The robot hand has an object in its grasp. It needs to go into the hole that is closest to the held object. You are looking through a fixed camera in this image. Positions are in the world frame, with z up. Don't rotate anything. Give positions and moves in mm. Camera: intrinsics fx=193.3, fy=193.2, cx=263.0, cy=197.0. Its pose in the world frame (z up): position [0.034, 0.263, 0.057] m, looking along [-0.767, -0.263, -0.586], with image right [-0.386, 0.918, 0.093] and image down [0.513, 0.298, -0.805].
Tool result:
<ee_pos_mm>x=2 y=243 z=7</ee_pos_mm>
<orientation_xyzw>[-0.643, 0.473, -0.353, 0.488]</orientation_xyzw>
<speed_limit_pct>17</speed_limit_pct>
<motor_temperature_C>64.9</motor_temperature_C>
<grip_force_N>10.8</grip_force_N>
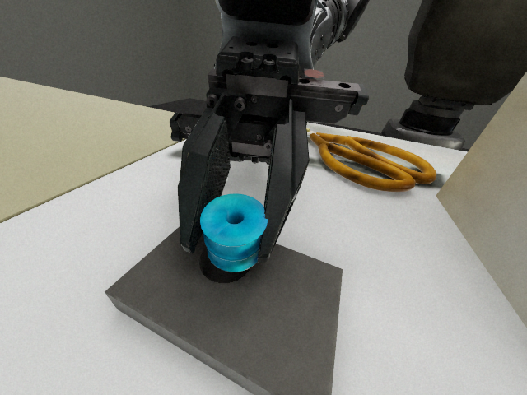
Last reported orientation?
[-0.643, 0.473, -0.353, 0.488]
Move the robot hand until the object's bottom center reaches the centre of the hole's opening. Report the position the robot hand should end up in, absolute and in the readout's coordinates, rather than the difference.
x=2 y=239 z=-4
